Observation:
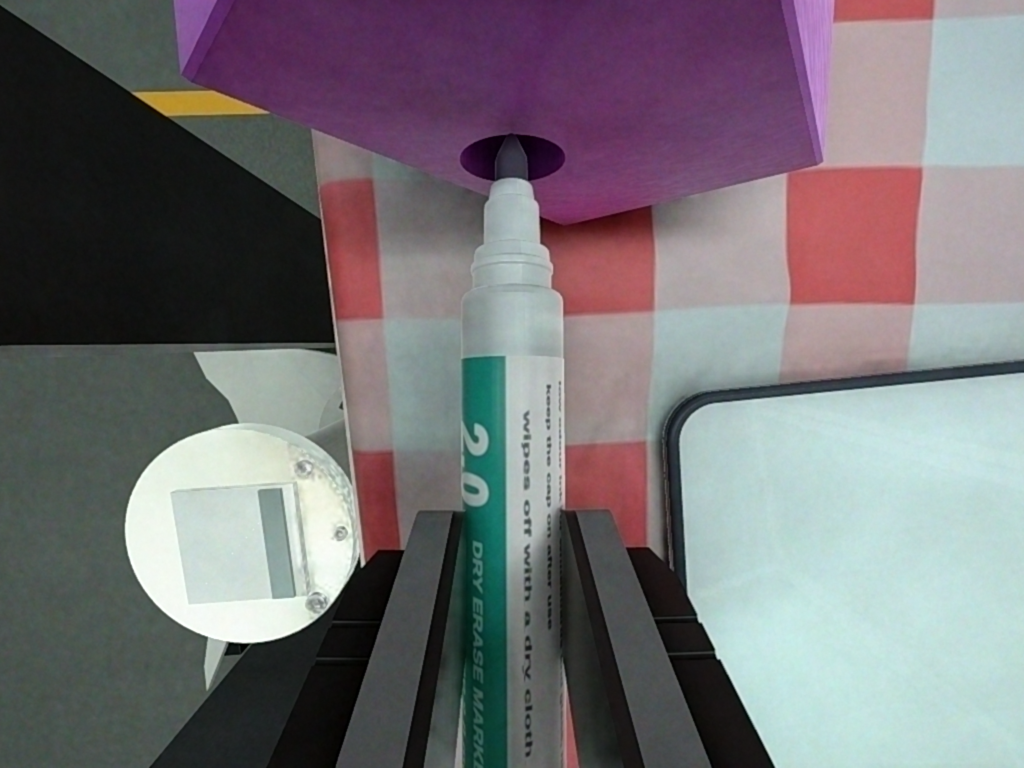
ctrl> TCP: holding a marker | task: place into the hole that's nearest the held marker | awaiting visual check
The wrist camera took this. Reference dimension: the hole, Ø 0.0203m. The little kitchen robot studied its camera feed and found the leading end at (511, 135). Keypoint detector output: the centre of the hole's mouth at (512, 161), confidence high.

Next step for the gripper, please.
Swing the marker's rear end 7° away from the camera, pivoting on its leading end. Move the marker 12.9 mm away from the camera. Then slide it straight in.
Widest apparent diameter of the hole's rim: 106 px
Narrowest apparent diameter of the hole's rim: 48 px
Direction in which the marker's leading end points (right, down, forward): [0.00, -1.00, 0.01]
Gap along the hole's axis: 1.5 mm
